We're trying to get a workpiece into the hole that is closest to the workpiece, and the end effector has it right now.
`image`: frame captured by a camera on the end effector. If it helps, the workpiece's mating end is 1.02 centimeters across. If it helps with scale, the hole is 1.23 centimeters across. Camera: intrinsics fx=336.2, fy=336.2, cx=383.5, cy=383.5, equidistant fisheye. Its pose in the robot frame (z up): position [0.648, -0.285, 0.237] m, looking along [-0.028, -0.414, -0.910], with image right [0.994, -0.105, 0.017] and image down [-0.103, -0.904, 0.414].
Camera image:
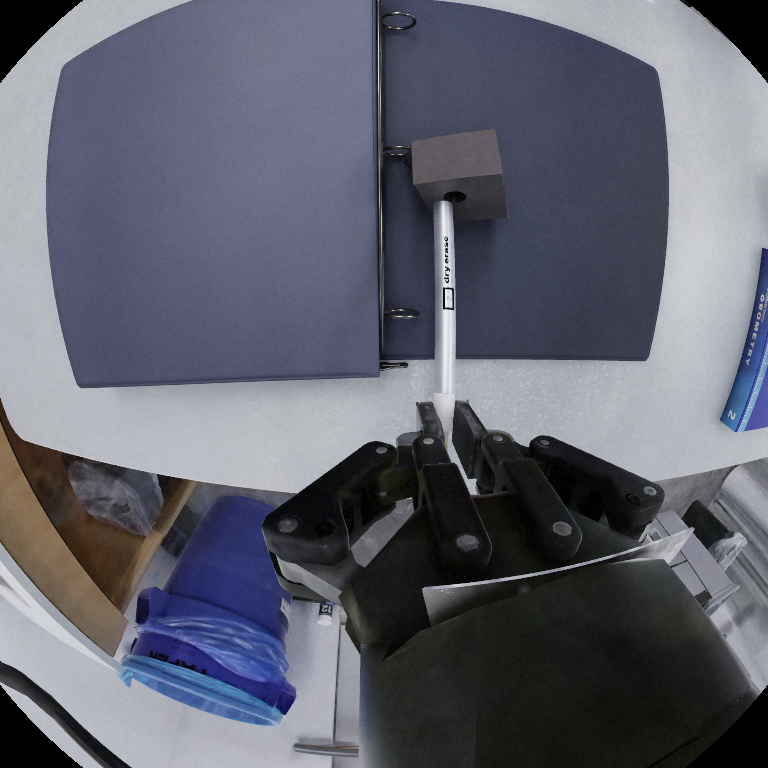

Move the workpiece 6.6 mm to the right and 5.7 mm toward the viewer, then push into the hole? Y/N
Yes. It's already straight, so go ahead.
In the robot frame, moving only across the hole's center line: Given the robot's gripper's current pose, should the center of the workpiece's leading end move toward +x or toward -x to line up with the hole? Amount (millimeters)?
5.4 mm +x
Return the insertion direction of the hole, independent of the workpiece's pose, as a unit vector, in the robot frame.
[0.10, 0.92, -0.39]
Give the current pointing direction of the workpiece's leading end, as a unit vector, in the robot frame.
[0.12, 0.93, -0.36]
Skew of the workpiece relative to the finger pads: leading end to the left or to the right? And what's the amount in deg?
1° right
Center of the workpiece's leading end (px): (442, 203)
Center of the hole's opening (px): (454, 197)
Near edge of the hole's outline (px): (454, 191)
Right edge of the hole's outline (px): (466, 196)
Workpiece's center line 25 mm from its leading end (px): (444, 246)
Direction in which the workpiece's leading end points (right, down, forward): [0.01, -1.00, -0.06]
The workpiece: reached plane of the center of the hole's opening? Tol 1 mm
Yes
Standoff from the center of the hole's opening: 0.8 mm
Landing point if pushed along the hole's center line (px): (442, 202)
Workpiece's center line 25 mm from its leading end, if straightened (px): (445, 245)
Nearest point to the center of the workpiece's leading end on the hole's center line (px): (454, 198)
